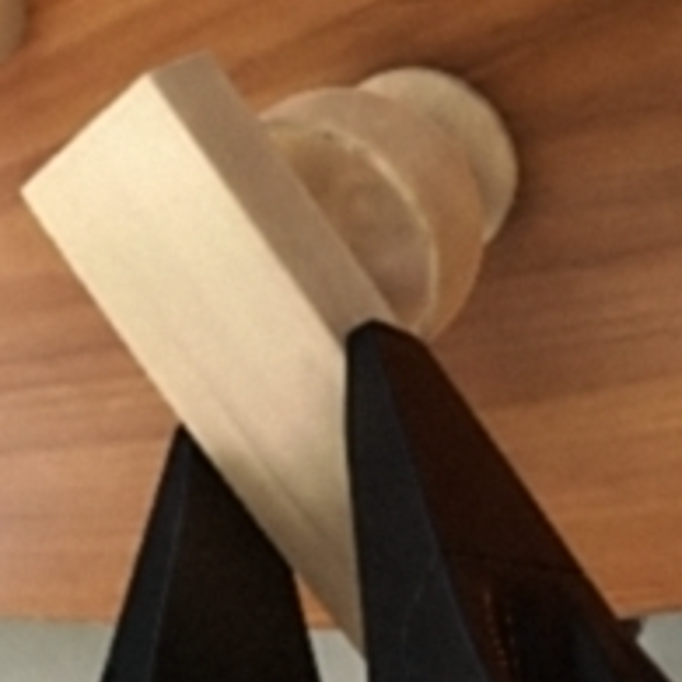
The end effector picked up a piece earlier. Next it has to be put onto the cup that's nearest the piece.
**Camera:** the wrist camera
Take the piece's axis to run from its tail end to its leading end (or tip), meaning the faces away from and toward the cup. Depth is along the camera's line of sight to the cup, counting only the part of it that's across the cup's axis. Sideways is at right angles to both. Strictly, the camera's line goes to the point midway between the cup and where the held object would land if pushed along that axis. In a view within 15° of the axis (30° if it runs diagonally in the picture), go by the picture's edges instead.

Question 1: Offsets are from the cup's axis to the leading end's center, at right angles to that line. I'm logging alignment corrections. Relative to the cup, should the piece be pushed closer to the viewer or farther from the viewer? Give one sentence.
It should be pushed farther from the viewer.

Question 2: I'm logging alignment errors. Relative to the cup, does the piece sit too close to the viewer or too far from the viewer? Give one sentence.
It sits too close to the viewer.

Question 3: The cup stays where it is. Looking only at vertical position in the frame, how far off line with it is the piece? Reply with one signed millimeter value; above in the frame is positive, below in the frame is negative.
-14.4 mm

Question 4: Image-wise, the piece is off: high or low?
Low

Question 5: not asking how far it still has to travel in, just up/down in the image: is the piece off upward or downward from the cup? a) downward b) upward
a
